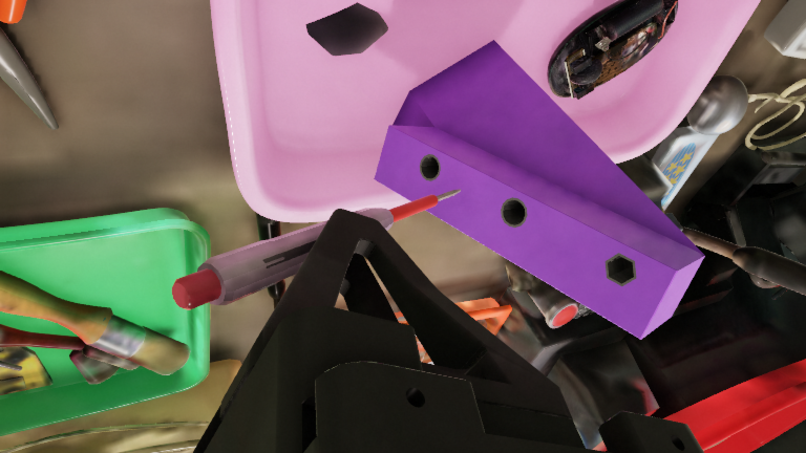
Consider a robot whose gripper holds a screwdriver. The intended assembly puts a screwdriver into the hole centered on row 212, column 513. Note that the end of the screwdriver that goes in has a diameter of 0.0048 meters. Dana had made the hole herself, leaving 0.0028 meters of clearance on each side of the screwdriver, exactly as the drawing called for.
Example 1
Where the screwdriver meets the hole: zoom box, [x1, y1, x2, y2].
[390, 80, 580, 270]
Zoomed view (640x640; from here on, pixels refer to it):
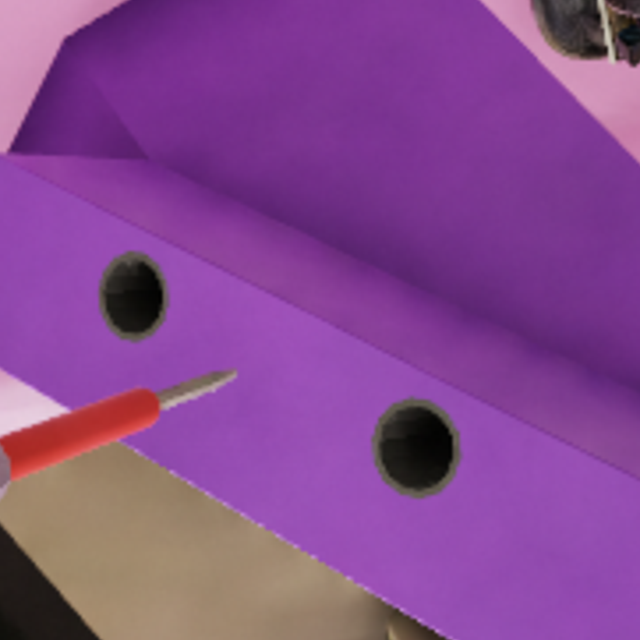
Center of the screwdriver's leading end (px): [234, 372]
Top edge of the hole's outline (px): [410, 405]
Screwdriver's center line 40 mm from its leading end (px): [58, 439]
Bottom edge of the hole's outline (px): [420, 490]
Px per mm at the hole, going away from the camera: 7.2
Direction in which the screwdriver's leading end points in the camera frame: [0.55, -0.23, 0.80]
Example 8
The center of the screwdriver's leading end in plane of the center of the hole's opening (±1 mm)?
No
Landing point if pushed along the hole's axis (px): [291, 367]
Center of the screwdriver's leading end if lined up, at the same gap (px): [361, 457]
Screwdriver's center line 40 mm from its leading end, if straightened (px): [14, 392]
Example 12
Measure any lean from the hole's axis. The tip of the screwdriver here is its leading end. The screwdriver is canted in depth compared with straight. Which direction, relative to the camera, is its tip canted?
Away from the camera
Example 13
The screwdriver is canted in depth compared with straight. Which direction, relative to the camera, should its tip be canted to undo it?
Toward the camera
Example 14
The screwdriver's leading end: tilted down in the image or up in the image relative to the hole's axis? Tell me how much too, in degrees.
Up, 8 deg
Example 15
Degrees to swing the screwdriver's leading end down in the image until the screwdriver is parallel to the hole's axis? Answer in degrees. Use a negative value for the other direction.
+8
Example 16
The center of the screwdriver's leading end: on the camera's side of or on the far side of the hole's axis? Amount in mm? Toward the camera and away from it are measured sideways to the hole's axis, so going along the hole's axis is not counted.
Far side, 17 mm
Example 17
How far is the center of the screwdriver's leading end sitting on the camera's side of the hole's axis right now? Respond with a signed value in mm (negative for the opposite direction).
-17
